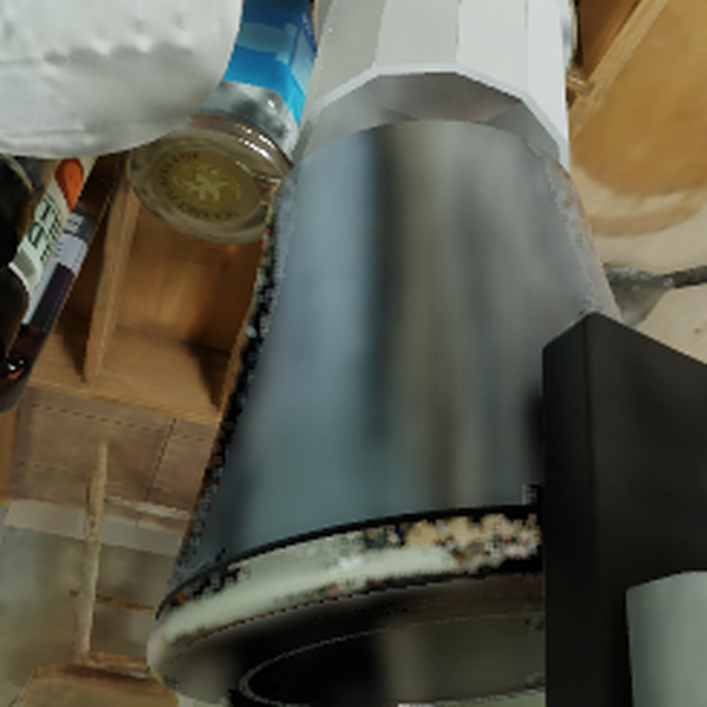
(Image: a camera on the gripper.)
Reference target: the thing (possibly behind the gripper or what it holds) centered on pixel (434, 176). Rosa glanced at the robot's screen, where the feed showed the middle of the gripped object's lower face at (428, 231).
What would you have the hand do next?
Swing the gripped object's back end 7° to the left and 4° nearer to the camera, pivoting on its leading end. Move the gripped object 6.5 mm nearer to the camera. Then slide it straight on.
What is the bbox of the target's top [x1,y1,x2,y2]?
[296, 64, 567, 264]
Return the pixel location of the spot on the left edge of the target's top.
(294, 163)
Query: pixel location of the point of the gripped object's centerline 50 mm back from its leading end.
(451, 561)
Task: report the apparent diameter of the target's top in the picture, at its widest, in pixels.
275 px
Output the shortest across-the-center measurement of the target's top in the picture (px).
199 px
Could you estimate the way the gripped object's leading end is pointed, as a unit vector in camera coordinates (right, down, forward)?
[-0.11, -0.82, 0.57]
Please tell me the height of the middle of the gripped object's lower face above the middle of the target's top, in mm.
5.3 mm
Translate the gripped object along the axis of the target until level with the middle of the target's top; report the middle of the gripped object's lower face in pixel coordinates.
(430, 206)
